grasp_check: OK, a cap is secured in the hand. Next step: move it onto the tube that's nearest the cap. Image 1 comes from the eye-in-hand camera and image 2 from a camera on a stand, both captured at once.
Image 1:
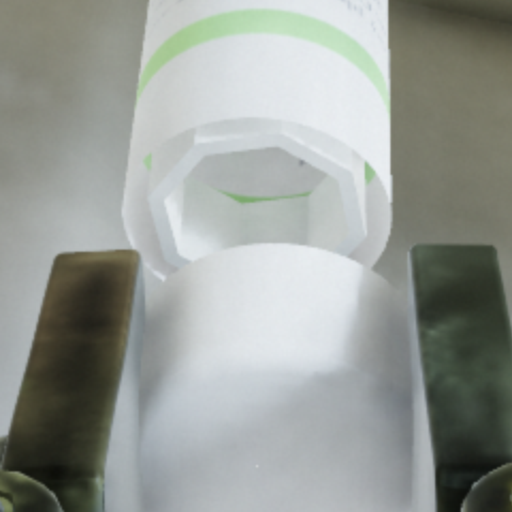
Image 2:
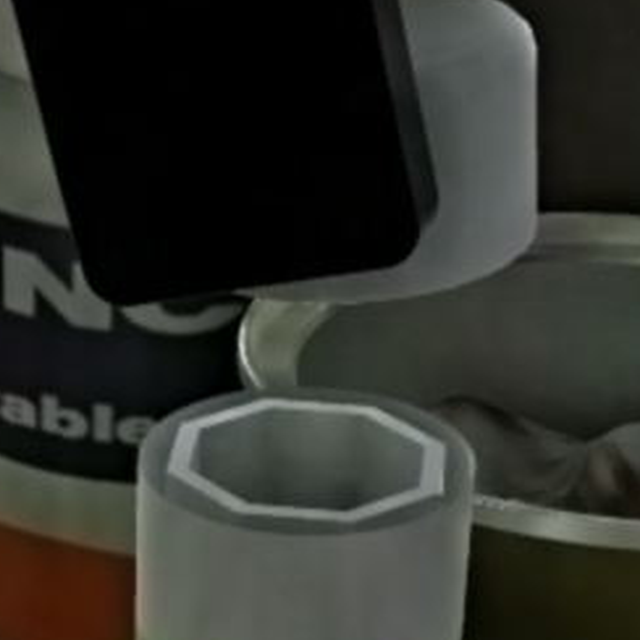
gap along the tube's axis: 15 mm
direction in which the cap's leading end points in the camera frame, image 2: [0.06, 0.89, 0.46]
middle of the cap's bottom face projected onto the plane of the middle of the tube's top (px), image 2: (342, 448)
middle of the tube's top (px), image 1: (256, 217)
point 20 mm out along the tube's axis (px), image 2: (321, 174)
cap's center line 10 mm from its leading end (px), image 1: (275, 435)
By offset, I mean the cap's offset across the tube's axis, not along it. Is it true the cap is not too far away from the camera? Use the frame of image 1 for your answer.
No
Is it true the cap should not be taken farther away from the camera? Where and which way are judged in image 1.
Yes
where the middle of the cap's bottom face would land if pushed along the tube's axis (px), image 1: (281, 233)
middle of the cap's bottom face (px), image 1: (278, 355)
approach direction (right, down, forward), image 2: [-0.02, 0.88, 0.47]
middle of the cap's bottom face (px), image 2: (354, 235)
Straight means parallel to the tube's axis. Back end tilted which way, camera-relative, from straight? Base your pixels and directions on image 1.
Toward the camera.
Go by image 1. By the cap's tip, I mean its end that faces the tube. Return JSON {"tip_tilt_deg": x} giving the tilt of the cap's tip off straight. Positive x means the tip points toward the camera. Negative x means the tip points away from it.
{"tip_tilt_deg": -5}
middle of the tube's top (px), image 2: (307, 457)
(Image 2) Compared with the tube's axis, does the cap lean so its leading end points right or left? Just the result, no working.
right
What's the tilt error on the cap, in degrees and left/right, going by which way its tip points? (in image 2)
5° right
